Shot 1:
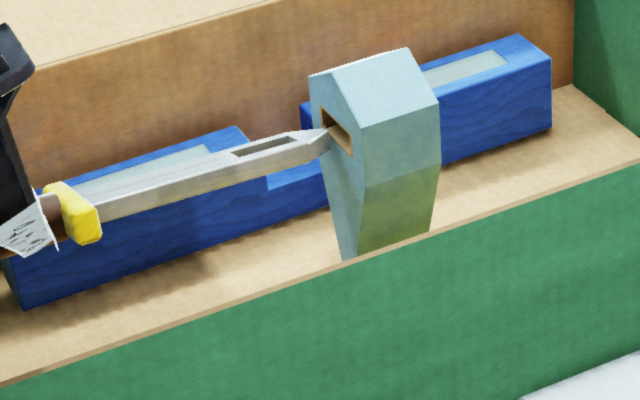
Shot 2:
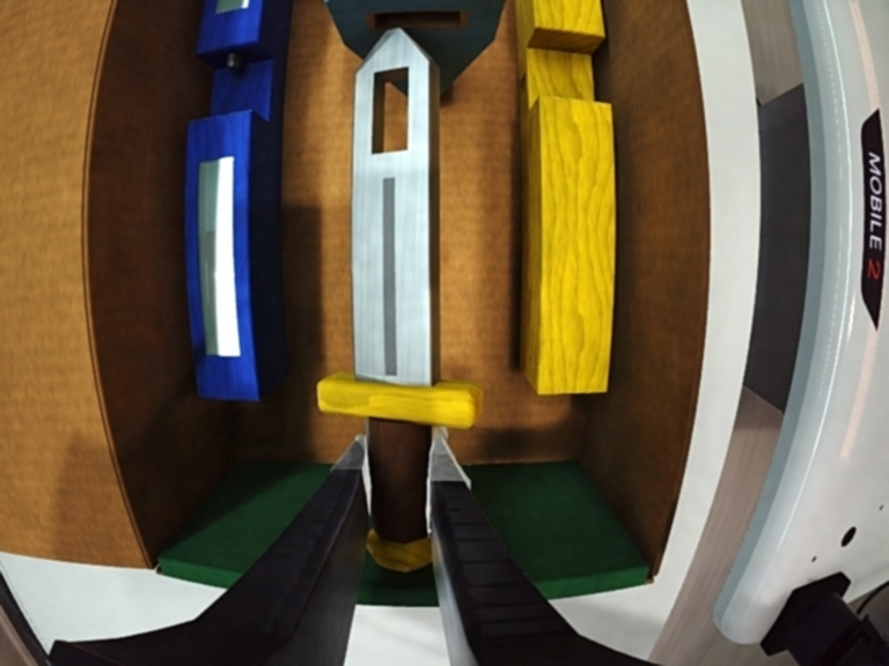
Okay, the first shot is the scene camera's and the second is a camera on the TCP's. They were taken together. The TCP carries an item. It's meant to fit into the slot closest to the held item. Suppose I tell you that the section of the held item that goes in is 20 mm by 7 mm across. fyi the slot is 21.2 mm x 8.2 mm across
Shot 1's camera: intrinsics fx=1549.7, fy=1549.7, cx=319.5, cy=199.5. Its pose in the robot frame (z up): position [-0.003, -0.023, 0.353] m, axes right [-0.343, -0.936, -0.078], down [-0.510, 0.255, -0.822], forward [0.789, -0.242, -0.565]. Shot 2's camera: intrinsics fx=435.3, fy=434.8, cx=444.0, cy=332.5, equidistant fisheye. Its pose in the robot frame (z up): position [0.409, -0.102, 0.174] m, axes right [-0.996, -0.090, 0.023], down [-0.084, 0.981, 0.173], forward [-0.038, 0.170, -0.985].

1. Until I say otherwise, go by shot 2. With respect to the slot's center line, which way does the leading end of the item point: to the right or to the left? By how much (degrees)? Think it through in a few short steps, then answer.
Leading end at [398, 33]
50 mm back along its center line: [394, 222]
If it were straight, that would be at [397, 223]
The difference has a component of 2.5 px to the left
At about 4.31 px/mm, that's 2.5 / 4.31 = 0.6 mm
Its rear end leans asin(0.6 / 50) = 1° that way, so its leading end points to the right
Final answer: 1° right
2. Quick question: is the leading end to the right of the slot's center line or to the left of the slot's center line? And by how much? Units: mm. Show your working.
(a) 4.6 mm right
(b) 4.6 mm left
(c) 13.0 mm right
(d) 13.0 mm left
Leading end at [398, 33], slot at [416, 20]
Gap along the axis ≈ 0.9 mm
Pushed straight in, it lands at [398, 30]
Its miss has a component of 18.7 px to the left
Scale that way ≈ 4.08 px/mm
Offset = 18.7 / 4.08 = 4.6 mm
Final answer: b
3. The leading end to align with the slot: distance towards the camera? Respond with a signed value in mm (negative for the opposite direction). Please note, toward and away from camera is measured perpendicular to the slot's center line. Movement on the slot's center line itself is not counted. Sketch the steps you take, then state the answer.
Shot 2: leading end at [398, 33], slot at [416, 20]
Shot 1: leading end at [328, 138], slot at [336, 131]
Let g be the gap along the axis, d the offset away from shot 2's camera, and s the offset to the right in shot 2
s ≈ -4.6 mm
In shot 2 it looks 3.5 mm out along the axis: 0.85 g + 0.52 d + 0.01 s = 3.5
In shot 1 it looks 1.4 mm across the axis (down is positive): 0.79 d + 0.61 s = 1.4
Solving: g = 0.9 mm, d = 5.3 mm
Final answer: 5.3
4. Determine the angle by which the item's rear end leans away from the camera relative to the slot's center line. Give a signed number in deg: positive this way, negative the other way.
-2
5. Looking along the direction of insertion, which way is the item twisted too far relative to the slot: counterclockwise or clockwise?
counterclockwise
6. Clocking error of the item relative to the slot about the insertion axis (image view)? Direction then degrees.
CCW 17 deg
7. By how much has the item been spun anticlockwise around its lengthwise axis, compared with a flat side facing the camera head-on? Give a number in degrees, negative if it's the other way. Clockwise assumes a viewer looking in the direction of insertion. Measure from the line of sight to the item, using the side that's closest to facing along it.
22
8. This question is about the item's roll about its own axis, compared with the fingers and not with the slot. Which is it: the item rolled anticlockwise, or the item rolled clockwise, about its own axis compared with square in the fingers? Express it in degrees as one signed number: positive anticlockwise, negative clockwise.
17
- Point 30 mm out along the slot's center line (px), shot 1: [254, 157]
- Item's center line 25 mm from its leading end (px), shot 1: [261, 157]
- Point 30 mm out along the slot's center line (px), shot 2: [416, 131]
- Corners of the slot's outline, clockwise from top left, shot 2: [370, 14], [462, 11], [460, 27], [375, 29]
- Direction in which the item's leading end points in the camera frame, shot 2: [0.00, -0.99, -0.14]
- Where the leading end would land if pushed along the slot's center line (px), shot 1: [330, 137]
